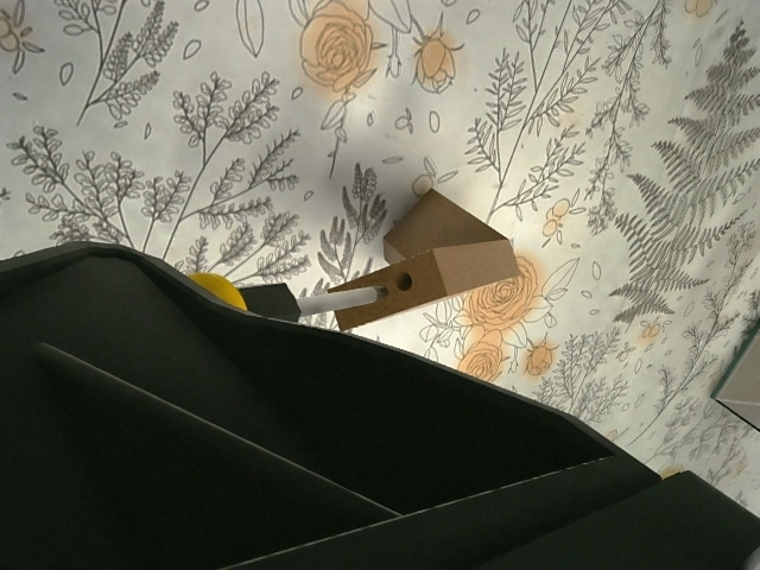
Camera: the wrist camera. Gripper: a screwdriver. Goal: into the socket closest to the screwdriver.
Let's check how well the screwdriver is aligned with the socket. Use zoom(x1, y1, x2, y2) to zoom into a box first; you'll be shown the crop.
zoom(310, 210, 450, 350)
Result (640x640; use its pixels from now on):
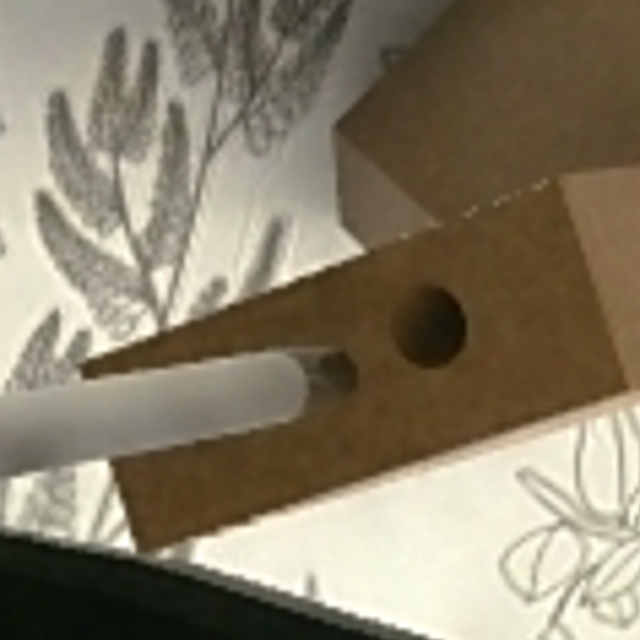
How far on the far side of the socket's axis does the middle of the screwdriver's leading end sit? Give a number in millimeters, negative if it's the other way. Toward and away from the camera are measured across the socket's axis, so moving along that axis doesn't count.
3.7
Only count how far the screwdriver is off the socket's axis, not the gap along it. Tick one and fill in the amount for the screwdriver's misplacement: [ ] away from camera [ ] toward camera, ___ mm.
Away from camera, 3.7 mm
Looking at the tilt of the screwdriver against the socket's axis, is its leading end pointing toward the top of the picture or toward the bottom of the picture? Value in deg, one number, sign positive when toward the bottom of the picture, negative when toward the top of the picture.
1
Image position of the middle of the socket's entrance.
(428, 326)
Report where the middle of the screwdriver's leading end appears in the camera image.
(352, 373)
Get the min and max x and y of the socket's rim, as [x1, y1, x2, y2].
[390, 283, 466, 368]
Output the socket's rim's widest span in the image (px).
86 px
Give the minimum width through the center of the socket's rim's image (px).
75 px
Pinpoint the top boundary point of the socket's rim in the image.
(418, 284)
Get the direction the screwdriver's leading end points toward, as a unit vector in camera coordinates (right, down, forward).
[0.49, -0.08, 0.87]
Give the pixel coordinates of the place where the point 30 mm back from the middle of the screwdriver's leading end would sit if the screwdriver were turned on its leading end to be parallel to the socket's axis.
(50, 442)
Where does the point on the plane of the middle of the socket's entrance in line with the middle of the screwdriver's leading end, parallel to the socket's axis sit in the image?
(379, 367)
